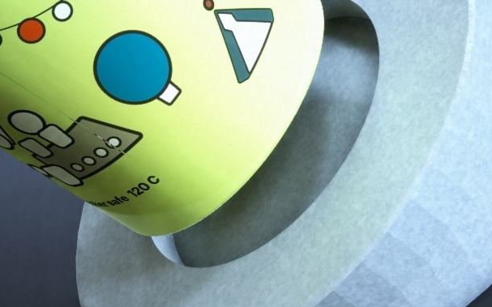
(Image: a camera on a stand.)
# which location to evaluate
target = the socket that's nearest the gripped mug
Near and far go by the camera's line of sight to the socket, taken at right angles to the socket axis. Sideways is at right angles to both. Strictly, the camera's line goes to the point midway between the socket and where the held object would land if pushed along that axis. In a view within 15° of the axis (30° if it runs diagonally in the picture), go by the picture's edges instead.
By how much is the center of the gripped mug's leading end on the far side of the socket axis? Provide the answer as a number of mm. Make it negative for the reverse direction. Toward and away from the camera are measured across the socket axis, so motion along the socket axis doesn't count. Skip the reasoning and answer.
5.8
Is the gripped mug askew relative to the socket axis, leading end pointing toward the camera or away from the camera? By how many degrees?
5.1° toward
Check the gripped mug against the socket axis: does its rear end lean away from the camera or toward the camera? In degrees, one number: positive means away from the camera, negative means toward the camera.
5.1
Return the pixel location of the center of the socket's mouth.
[256, 127]
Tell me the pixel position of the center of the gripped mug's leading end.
[220, 106]
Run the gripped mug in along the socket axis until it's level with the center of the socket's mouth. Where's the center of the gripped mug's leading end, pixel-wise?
[244, 125]
